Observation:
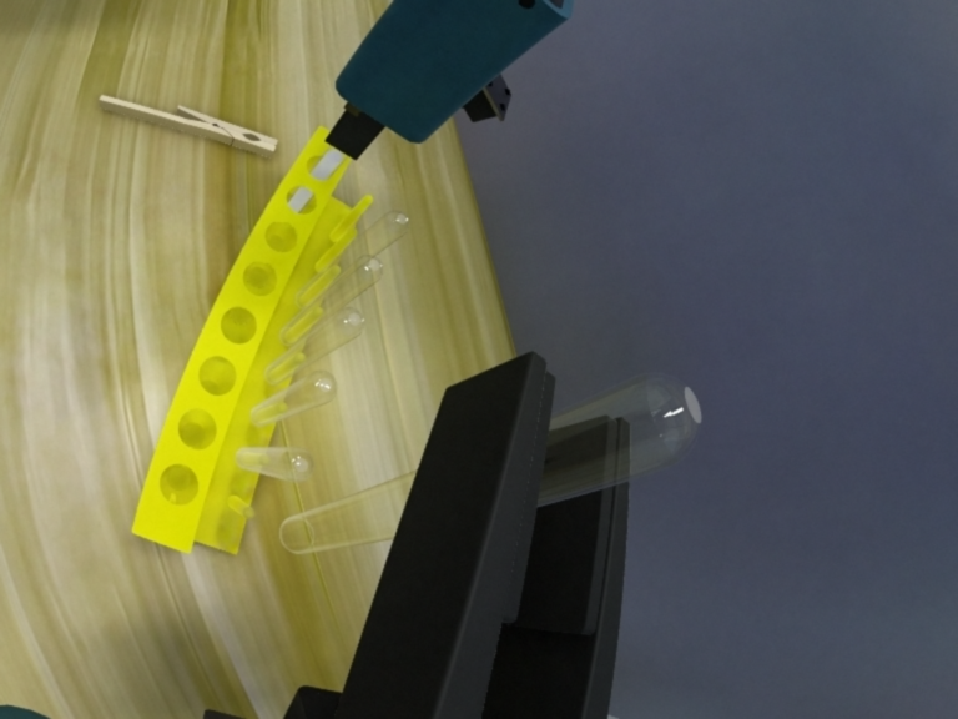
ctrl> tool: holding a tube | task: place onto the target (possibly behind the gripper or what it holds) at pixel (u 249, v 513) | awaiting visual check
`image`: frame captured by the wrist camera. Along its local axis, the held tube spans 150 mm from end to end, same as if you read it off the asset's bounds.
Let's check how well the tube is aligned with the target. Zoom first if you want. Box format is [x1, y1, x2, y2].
[220, 450, 350, 580]
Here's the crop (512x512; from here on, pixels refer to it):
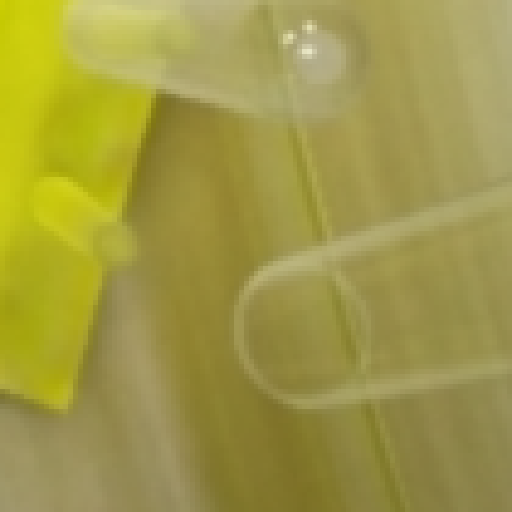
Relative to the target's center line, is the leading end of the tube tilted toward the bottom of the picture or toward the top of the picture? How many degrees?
13.5° down
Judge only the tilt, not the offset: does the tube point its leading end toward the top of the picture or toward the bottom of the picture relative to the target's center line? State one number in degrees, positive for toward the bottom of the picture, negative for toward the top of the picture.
13.5
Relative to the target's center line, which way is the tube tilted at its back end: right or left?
right
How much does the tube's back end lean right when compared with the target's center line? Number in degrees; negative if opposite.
5.5
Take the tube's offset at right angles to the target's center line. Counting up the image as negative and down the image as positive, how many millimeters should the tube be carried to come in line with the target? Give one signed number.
+1.7 mm
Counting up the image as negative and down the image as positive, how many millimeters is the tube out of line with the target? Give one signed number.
-1.7 mm
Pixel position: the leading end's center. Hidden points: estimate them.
[303, 332]
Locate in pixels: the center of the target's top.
[117, 249]
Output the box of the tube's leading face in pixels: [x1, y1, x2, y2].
[232, 257, 372, 408]
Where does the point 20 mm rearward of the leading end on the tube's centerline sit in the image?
[381, 313]
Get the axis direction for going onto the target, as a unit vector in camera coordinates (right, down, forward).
[-0.62, 0.20, 0.76]
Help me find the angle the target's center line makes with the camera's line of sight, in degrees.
11.3
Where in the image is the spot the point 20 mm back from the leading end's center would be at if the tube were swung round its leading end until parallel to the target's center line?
[363, 366]
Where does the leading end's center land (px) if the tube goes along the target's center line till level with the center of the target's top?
[146, 239]
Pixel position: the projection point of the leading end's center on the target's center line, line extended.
[262, 349]
